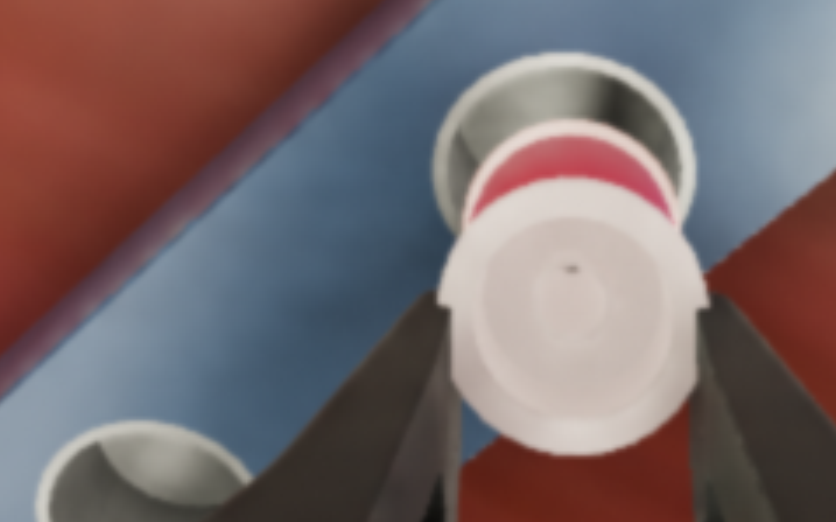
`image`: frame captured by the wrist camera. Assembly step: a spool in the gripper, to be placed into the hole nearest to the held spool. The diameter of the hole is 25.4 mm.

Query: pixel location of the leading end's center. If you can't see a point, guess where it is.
(571, 226)
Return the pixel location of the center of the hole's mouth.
(563, 174)
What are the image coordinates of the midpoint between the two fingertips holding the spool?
(574, 347)
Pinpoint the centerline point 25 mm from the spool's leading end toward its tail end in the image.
(572, 307)
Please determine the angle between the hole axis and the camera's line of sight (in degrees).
29.5°
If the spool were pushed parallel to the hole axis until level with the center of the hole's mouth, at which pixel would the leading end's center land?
(570, 198)
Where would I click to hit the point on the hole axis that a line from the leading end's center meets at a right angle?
(564, 201)
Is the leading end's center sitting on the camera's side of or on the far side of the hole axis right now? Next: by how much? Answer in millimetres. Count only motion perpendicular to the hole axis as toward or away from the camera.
Far side, 3.0 mm
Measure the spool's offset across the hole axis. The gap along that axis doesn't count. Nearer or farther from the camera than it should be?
farther
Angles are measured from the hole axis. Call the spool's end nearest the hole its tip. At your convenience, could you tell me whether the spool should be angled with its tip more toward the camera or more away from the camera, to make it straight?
Toward
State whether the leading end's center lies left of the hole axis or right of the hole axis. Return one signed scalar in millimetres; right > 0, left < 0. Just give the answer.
0.7
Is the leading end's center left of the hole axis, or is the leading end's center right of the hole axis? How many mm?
Right, 0.7 mm
